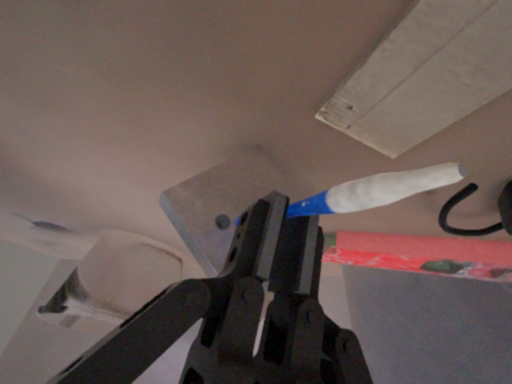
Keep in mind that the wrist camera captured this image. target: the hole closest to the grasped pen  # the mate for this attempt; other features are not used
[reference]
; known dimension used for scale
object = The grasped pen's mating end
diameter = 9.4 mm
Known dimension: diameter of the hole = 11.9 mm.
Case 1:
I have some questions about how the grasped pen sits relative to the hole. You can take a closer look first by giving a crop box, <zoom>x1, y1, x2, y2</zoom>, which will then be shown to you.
<zoom>190, 190, 290, 290</zoom>
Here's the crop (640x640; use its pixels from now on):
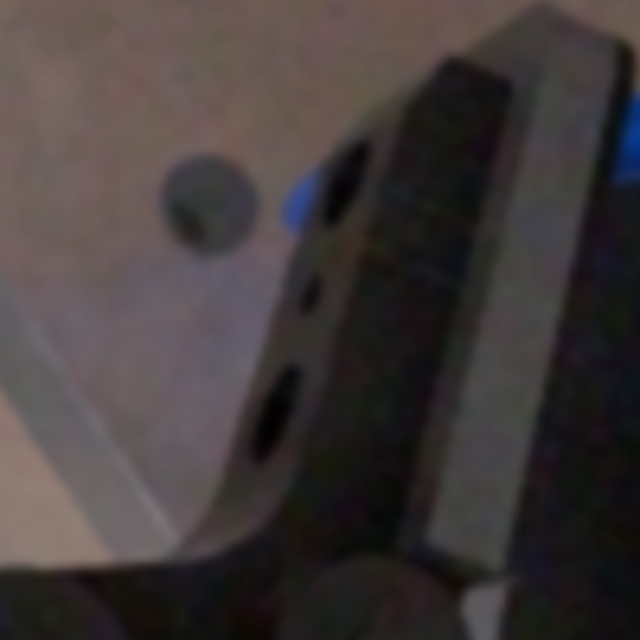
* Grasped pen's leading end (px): (286, 218)
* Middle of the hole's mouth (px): (211, 204)
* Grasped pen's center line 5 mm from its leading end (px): (300, 215)
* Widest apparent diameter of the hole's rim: 105 px
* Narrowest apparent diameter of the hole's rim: 96 px
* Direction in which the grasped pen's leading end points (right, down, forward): [-0.39, 0.18, 0.90]
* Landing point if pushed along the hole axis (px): (276, 225)
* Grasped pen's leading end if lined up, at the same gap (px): (220, 197)
